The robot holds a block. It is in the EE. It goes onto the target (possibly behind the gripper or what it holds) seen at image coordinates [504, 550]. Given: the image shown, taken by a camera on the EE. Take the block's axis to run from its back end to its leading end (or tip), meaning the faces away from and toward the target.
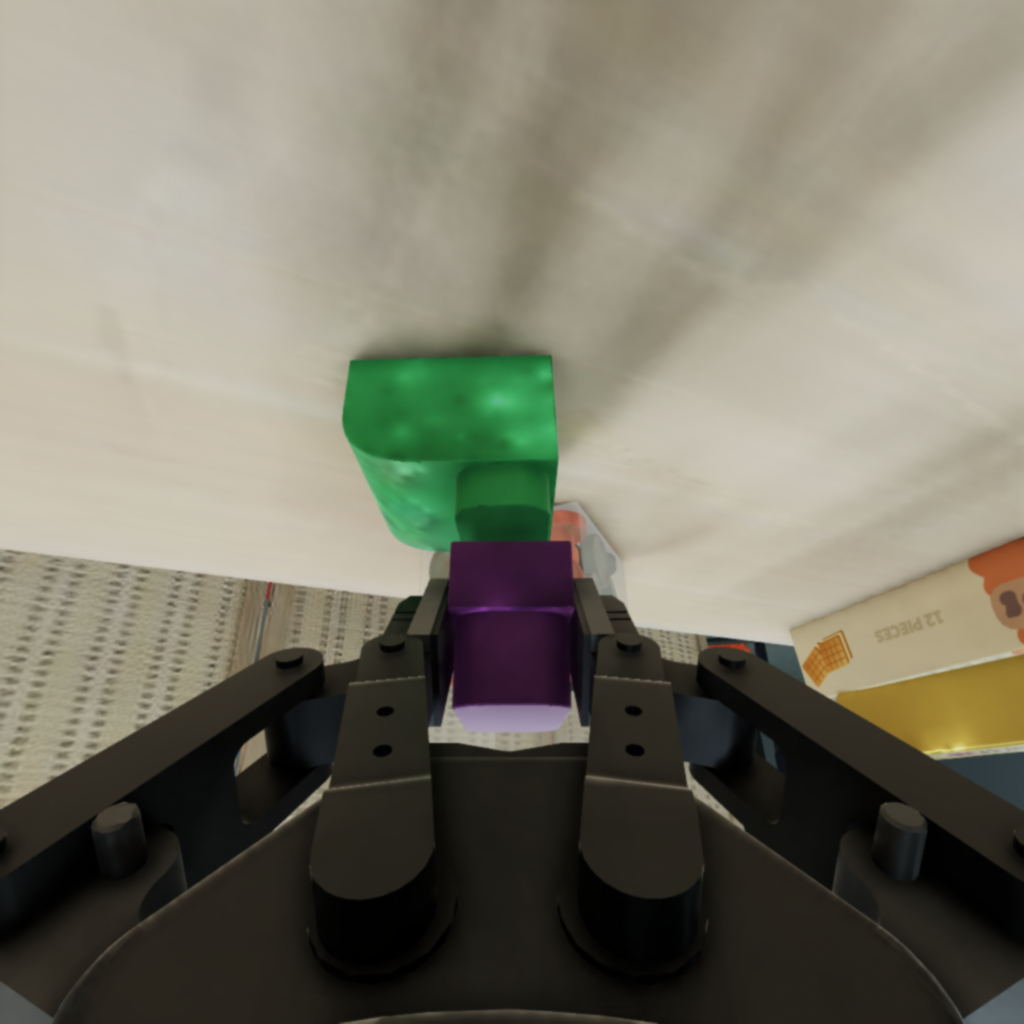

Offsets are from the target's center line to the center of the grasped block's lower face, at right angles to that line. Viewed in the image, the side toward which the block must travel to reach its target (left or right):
Left
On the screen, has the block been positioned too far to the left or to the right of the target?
It has been positioned too far to the right.
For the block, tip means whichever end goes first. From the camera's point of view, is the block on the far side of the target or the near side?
The near side
